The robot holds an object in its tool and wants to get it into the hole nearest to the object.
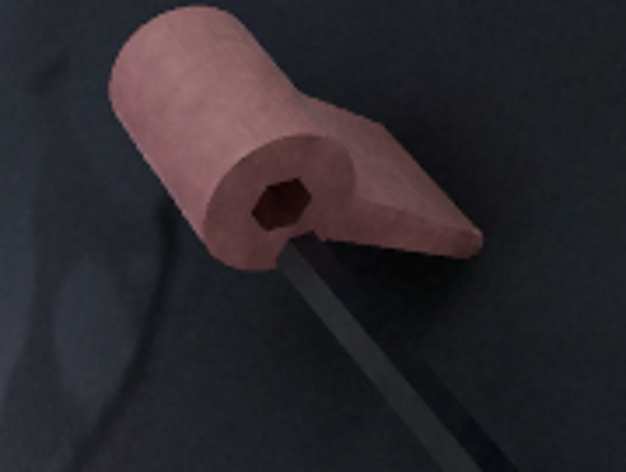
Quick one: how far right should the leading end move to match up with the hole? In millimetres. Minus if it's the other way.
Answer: 1.5
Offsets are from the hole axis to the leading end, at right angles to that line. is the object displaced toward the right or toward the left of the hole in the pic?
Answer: toward the left
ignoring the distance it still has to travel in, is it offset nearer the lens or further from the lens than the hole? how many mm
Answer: further from the lens, 2.4 mm
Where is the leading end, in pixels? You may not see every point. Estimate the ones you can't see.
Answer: [299, 253]
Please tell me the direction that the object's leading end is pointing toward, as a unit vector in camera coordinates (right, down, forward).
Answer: [-0.56, -0.65, 0.51]
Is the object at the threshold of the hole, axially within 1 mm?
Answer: No
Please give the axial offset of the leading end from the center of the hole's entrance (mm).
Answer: 4.2
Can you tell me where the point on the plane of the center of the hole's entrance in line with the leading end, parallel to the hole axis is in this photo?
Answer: [280, 227]
